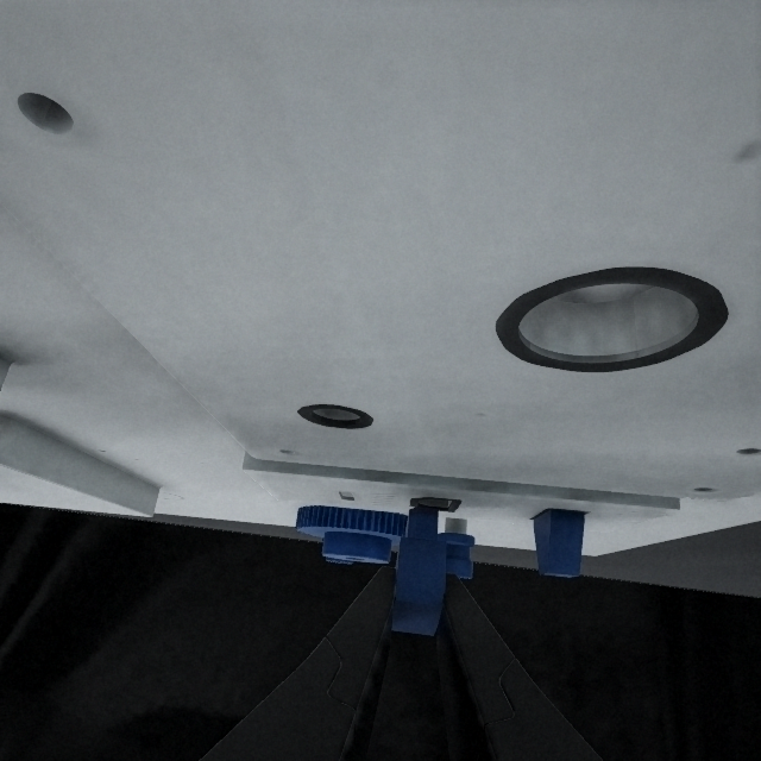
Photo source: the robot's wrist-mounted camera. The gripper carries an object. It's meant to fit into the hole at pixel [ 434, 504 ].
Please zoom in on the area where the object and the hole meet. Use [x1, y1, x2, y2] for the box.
[300, 410, 540, 650]
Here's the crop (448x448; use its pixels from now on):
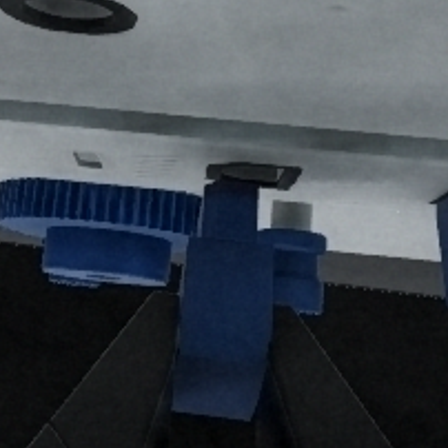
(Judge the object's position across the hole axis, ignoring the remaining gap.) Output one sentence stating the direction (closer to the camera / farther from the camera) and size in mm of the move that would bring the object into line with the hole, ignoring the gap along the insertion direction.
Move it 10 mm farther from the camera.
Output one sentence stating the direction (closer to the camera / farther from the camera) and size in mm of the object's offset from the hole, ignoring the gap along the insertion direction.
The object is 10 mm closer to the camera.
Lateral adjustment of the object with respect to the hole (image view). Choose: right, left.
Right
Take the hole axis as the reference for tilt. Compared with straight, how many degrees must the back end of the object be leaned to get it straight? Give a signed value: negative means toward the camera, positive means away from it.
+21.0°
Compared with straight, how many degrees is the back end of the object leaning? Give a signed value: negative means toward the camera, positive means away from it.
-21.0°
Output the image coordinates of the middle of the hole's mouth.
(251, 176)
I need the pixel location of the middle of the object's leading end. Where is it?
(226, 208)
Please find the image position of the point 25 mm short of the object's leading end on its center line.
(217, 374)
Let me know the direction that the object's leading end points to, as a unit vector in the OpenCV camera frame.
[0.10, -0.72, 0.68]
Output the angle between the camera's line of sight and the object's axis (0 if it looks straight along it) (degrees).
61.3°
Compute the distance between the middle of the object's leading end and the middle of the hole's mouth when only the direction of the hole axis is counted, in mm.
7 mm
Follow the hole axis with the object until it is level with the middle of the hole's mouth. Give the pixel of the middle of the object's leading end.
(229, 162)
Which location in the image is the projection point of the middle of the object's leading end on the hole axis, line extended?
(248, 219)
